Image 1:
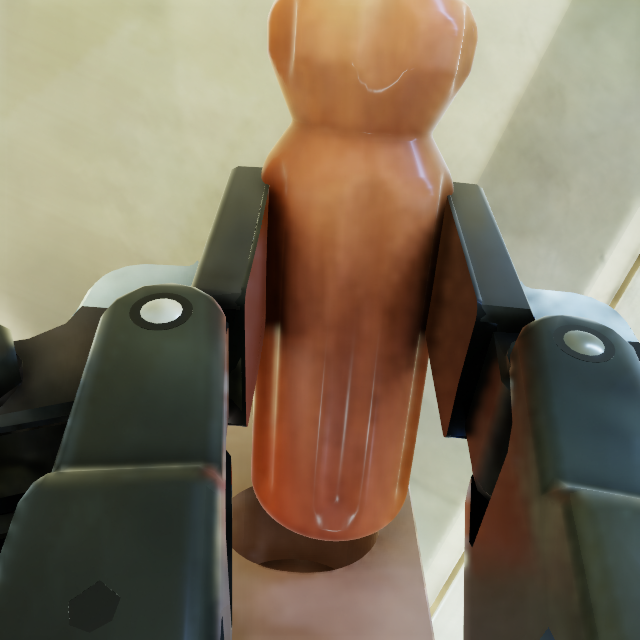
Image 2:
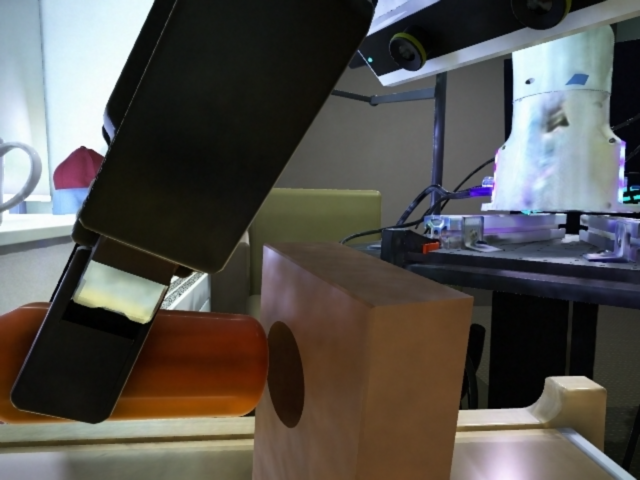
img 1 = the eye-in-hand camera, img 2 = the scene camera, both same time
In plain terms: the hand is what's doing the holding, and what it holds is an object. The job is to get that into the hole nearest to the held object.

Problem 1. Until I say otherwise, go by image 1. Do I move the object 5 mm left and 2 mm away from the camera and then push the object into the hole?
Not yet. Swing the object's rear end 9° away from the camera, pivoting on its leading end. Then make that move, and push it straight in.
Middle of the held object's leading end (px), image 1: (328, 495)
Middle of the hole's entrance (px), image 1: (299, 519)
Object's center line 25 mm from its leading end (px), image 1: (339, 385)
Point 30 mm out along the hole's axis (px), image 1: (308, 381)
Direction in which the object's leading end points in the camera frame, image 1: [-0.07, 0.91, 0.40]
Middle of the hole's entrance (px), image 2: (283, 373)
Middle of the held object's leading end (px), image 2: (255, 363)
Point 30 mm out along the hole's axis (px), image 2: (184, 388)
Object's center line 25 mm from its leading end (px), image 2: (174, 361)
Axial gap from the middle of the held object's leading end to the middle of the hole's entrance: 7 mm
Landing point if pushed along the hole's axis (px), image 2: (277, 360)
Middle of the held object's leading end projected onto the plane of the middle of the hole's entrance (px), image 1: (325, 527)
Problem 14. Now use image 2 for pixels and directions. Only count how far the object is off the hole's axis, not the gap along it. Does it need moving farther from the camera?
No.
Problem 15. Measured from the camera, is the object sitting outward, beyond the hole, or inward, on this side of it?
Outward
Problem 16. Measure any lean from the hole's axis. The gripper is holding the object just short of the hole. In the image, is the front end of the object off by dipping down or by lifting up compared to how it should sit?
down
